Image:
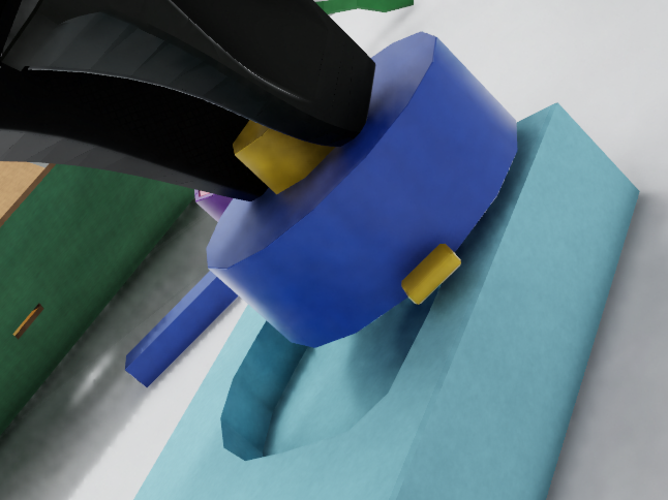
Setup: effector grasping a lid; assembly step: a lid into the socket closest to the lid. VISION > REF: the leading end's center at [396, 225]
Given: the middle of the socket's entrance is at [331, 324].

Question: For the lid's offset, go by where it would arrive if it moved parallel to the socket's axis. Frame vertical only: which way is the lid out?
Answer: Toward the top

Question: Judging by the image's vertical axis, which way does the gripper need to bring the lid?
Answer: Down

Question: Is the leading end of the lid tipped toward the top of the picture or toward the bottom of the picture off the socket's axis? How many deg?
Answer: 0°

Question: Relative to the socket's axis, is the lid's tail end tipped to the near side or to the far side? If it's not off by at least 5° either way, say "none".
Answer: none
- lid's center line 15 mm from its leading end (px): [350, 182]
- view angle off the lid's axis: 71°
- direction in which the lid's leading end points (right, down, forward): [0.71, 0.66, 0.26]
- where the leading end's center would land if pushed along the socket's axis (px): [406, 235]
